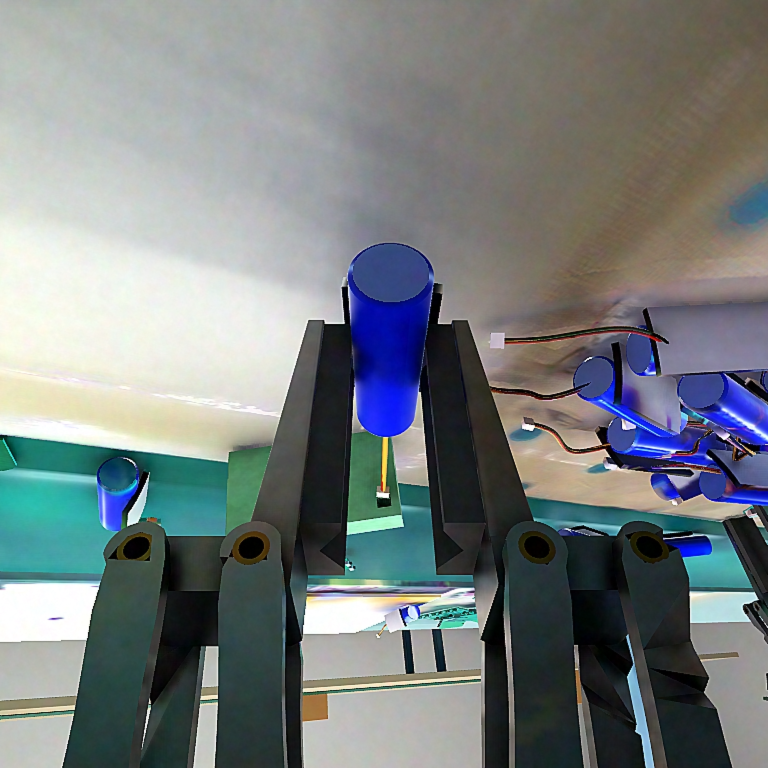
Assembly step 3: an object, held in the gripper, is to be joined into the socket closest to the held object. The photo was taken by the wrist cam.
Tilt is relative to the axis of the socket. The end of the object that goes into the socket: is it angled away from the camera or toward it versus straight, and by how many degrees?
Away from the camera, 2.7°

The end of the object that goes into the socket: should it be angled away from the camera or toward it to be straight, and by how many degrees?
Toward the camera, 2.7°

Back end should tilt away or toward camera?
away

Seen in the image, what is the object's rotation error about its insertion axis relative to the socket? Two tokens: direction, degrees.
clockwise 9.7

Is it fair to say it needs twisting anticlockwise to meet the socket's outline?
Yes

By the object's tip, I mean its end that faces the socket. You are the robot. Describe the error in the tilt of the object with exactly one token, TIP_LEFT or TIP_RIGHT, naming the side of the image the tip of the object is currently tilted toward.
TIP_LEFT

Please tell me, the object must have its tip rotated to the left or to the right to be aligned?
To the right.

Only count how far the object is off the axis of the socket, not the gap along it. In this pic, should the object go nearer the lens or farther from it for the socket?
Nearer

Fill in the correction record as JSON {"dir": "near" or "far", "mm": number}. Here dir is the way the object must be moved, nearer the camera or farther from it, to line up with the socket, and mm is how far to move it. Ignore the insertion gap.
{"dir": "near", "mm": 3}
